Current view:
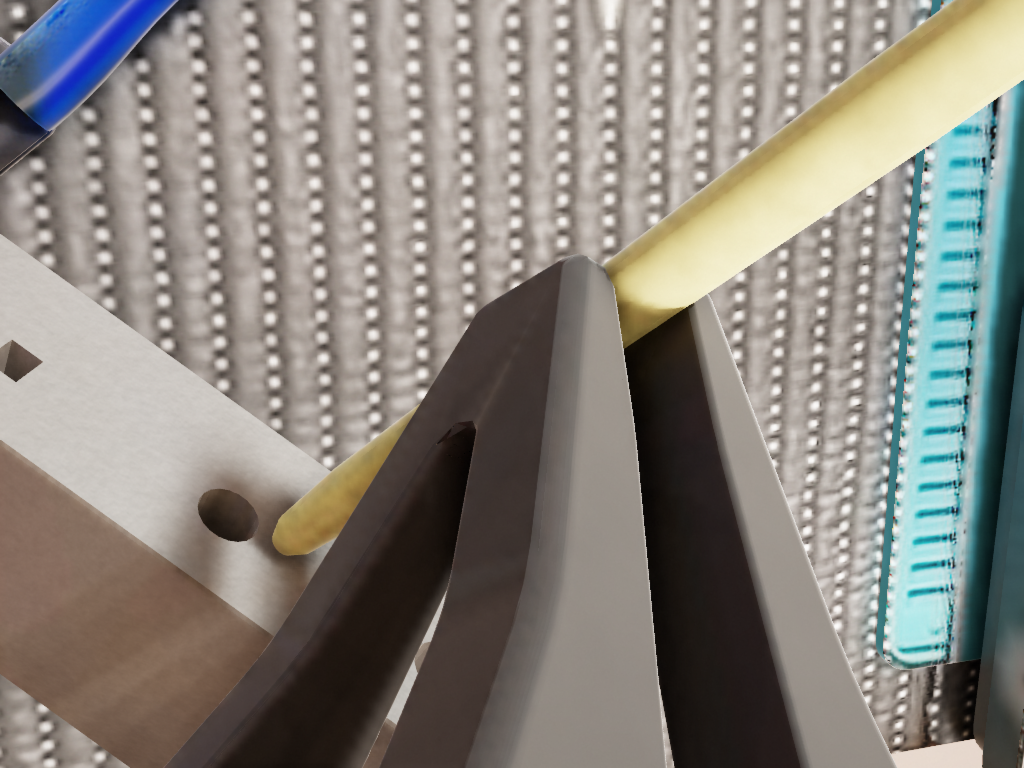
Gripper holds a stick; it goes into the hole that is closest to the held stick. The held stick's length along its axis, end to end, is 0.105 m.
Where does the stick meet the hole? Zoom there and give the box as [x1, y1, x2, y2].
[120, 400, 430, 710]
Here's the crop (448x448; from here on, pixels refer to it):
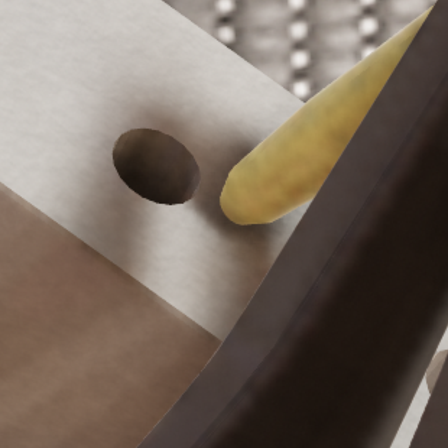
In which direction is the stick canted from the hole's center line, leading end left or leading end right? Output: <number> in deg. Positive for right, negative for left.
-12.8
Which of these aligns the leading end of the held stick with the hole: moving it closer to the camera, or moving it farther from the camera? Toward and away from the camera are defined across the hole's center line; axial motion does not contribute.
farther
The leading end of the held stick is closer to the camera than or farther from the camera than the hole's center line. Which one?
closer
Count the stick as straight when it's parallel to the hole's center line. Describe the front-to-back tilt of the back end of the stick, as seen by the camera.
Leaning toward the camera
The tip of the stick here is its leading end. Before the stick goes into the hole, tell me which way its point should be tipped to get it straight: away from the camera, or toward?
Toward
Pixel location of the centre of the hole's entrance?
(156, 166)
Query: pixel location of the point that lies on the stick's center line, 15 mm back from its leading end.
(332, 138)
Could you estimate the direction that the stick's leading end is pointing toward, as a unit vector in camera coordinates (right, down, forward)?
[-0.59, 0.42, 0.69]
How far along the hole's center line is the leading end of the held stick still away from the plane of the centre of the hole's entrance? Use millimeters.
1.6 mm
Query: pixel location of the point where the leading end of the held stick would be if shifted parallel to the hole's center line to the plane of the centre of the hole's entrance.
(230, 217)
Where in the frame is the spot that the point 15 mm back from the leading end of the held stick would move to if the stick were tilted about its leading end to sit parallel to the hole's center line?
(301, 96)
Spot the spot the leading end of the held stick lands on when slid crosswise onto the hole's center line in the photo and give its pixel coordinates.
(162, 154)
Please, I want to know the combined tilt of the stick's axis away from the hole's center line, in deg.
14.4°
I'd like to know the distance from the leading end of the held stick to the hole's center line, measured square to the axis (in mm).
7.0 mm
